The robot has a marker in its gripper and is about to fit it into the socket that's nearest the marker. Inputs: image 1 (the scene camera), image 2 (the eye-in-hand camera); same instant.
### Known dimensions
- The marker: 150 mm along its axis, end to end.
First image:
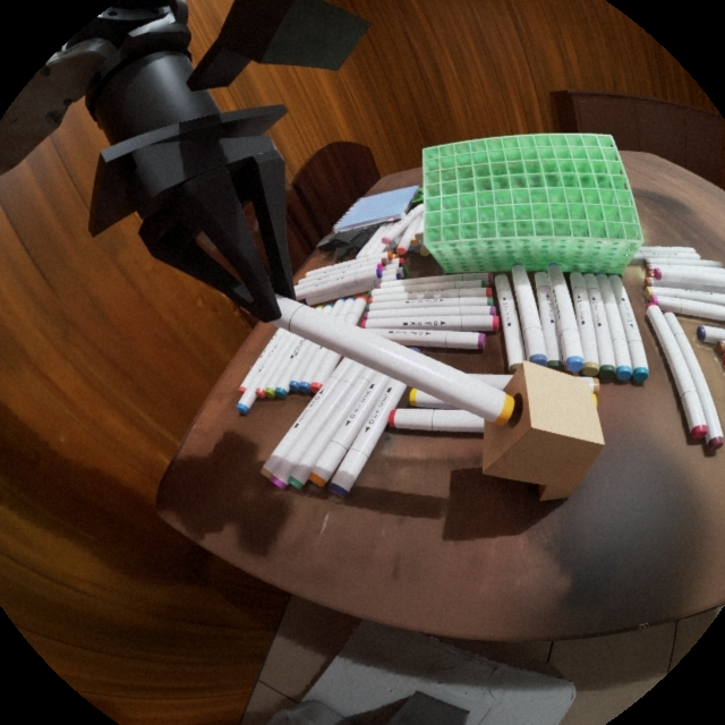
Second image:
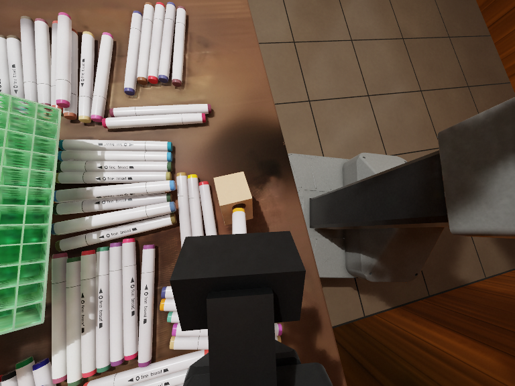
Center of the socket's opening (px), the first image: [515, 410]
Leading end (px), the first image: [508, 411]
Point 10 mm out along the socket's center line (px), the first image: [496, 405]
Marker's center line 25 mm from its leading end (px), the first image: [462, 390]
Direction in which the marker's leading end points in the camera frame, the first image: [0.89, 0.40, -0.20]
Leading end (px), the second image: [238, 210]
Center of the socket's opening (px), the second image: [238, 207]
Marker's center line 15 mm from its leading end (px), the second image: [239, 221]
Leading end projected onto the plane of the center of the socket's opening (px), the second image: [238, 209]
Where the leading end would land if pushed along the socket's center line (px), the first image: [511, 412]
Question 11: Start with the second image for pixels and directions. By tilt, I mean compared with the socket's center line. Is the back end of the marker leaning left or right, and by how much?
Left, 11.1°
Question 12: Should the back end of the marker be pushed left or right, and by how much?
Right, 11.1°
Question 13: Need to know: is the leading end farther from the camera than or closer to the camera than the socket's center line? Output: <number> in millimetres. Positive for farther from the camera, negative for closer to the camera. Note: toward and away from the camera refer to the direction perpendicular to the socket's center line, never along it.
3.6
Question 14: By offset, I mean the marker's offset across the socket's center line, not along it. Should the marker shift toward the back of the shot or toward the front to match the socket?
Toward the front
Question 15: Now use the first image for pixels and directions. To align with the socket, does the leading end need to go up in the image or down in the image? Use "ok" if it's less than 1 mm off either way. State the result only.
Up
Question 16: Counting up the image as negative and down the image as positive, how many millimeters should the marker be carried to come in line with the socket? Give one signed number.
-1.5 mm
